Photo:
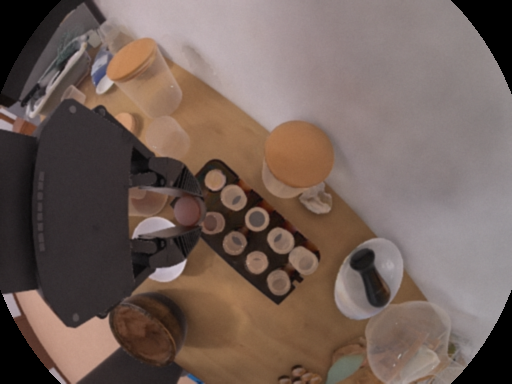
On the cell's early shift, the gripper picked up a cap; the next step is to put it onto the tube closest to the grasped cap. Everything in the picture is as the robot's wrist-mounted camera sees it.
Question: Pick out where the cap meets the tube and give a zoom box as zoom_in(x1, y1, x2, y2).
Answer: zoom_in(150, 170, 250, 270)
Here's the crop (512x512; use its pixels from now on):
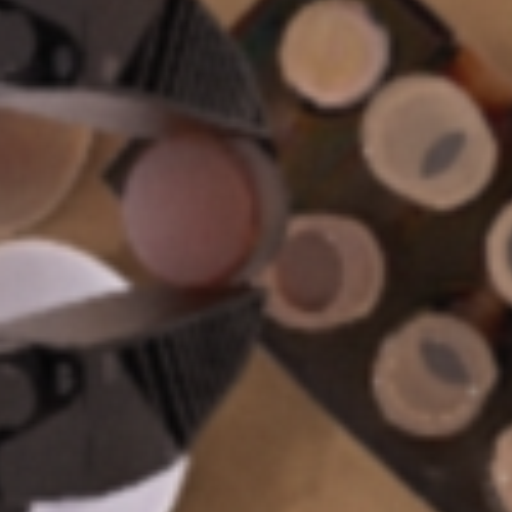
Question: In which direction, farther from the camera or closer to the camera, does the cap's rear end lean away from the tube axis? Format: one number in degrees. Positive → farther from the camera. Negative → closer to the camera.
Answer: 5
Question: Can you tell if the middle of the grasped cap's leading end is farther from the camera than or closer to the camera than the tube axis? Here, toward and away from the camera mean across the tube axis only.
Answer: farther
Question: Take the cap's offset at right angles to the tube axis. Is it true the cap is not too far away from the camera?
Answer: No
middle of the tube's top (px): (300, 272)
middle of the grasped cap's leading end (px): (219, 208)
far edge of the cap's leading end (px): (152, 206)
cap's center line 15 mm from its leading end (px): (187, 211)
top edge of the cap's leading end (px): (220, 131)
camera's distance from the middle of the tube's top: 23.1 cm
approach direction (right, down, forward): [0.00, 0.14, 0.99]
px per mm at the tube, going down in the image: 4.2
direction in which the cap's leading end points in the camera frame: [0.08, 0.06, 0.99]
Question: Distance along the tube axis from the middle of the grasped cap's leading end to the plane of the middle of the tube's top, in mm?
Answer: Unclear when looking along the axis: probably 27 to 51 mm. A side view would help.
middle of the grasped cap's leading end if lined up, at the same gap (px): (252, 276)
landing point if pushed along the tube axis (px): (272, 216)
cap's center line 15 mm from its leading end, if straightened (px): (193, 205)
